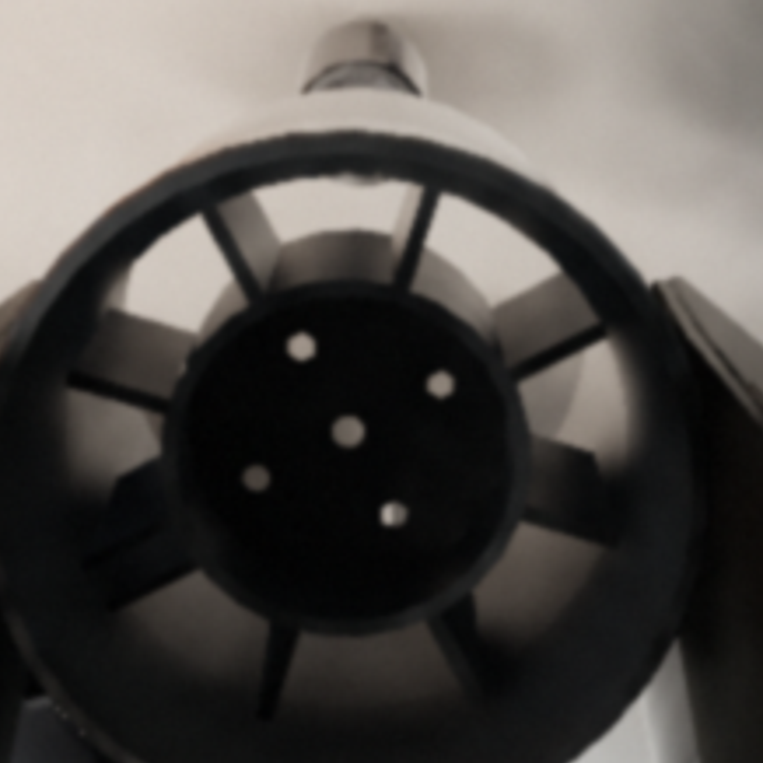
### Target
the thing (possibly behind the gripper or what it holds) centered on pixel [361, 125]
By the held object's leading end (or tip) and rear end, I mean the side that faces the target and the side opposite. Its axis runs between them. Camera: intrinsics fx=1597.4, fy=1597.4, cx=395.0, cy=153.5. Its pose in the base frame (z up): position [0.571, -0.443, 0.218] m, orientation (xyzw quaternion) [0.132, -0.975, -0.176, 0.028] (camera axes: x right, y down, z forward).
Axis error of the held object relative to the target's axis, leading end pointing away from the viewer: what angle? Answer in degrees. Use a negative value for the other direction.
+12

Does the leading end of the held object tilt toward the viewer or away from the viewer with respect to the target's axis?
Away

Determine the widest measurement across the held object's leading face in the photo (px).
487 px

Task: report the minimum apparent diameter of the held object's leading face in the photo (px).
470 px

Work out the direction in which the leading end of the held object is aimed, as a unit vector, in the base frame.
[-0.06, 0.20, -0.98]

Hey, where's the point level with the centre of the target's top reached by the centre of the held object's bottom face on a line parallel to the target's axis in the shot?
(360, 182)

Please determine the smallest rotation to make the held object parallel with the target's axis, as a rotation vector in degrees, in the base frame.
[-12, -3, 0]

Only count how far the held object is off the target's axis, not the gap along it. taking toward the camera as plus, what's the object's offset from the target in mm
-8.0 mm

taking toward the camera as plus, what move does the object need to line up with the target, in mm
+8.0 mm

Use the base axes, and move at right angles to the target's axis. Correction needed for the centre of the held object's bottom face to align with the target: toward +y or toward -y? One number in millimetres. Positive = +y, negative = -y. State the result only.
-7.8

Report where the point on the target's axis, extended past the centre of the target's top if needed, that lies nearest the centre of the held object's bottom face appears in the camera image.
(356, 261)

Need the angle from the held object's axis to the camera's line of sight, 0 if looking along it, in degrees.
15°

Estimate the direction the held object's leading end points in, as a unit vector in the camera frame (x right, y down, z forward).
[-0.01, -0.15, 0.99]

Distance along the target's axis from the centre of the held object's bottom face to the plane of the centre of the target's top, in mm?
42.9 mm

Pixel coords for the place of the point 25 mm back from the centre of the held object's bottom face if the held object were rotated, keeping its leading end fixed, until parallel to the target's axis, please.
(351, 452)

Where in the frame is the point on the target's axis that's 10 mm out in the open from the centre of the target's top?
(360, 152)

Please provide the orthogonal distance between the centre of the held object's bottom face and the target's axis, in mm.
8.0 mm
